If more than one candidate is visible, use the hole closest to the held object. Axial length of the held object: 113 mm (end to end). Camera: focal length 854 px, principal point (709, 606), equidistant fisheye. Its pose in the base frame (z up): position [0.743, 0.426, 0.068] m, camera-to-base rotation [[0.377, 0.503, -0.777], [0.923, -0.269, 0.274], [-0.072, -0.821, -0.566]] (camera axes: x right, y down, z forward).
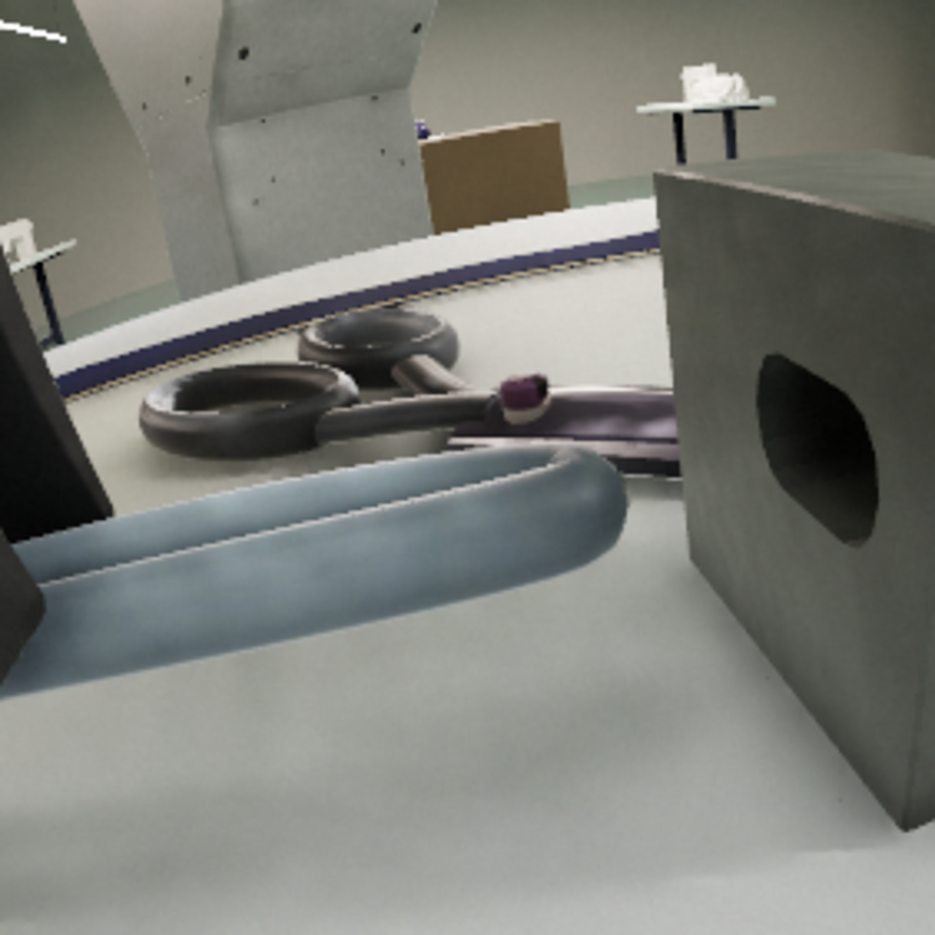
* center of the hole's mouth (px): (810, 445)
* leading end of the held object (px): (626, 495)
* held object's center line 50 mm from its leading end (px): (104, 595)
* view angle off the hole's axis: 65°
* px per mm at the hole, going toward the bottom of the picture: 10.5
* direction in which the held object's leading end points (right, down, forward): [0.96, -0.18, 0.21]
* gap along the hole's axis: 19 mm
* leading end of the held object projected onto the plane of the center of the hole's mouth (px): (810, 450)
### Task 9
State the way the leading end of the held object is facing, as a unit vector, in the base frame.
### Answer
[0.11, 0.99, -0.04]
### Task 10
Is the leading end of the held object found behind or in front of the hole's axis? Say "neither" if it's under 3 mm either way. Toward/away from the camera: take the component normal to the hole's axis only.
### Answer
neither
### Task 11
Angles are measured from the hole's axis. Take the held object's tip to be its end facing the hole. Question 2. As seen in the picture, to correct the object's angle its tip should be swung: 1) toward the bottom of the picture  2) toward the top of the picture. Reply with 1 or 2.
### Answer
2
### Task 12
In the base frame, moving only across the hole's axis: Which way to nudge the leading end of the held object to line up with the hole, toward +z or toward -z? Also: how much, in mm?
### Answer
+z, 1 mm
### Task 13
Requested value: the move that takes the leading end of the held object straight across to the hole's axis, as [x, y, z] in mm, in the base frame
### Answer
[0.0, 0.0, 0.6]
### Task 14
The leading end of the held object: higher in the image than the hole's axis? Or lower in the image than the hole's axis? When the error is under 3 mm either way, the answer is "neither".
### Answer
neither
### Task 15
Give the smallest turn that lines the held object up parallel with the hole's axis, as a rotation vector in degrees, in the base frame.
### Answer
[2, 0, 6]
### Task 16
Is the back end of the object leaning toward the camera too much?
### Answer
No
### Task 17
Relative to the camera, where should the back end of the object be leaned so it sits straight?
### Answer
Toward the camera
